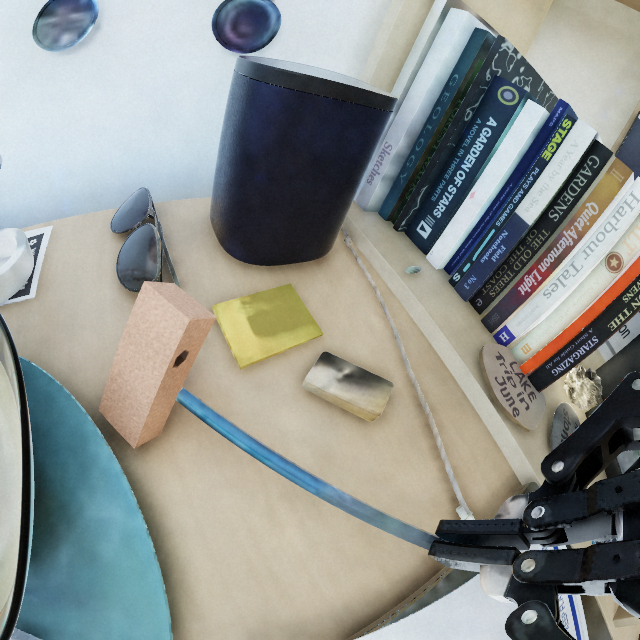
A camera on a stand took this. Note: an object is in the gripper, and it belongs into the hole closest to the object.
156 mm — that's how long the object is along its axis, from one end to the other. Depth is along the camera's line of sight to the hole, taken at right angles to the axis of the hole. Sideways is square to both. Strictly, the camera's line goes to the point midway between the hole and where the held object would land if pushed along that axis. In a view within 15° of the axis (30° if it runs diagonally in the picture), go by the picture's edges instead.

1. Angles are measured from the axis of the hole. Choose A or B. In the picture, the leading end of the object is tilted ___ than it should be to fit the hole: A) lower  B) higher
A

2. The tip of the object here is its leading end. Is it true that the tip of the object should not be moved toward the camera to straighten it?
No

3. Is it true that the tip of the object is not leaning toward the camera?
Yes

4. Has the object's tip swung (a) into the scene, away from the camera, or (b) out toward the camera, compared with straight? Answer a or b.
a

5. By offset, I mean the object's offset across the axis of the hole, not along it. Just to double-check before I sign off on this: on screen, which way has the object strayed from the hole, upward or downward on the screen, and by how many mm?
Downward, 12.2 mm
